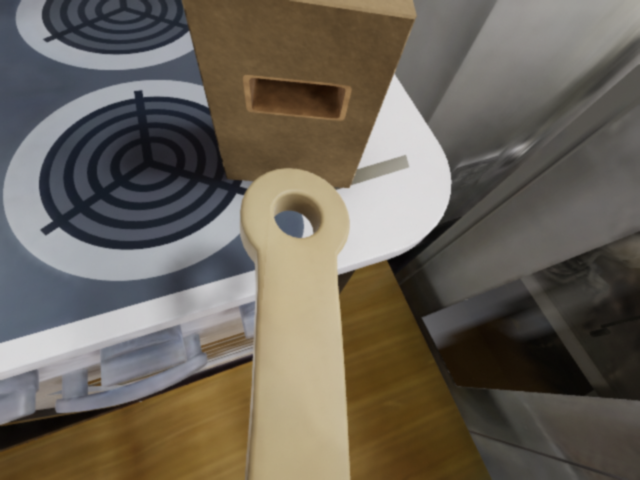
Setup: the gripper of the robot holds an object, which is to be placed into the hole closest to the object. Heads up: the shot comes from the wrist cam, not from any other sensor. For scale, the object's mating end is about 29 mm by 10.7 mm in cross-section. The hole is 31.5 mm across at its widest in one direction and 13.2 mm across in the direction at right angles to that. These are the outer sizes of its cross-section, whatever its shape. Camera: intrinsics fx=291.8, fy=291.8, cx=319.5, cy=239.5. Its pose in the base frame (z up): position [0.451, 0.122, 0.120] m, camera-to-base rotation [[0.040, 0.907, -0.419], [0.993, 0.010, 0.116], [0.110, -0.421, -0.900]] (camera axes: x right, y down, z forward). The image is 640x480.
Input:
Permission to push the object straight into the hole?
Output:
No. Twist the object 8° counterclockwise, as seen from its rear end. Then push it straight in.
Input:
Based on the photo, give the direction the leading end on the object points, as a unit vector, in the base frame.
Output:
[-1.00, 0.00, 0.01]
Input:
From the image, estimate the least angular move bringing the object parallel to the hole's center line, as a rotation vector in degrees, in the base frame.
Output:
[0, 0, -2]
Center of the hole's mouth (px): (297, 99)
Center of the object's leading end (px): (293, 178)
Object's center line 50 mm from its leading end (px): (293, 362)
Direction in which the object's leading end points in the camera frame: [-0.04, -0.91, 0.41]
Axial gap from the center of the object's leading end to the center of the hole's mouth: 32.9 mm
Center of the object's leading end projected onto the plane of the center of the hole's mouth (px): (296, 99)
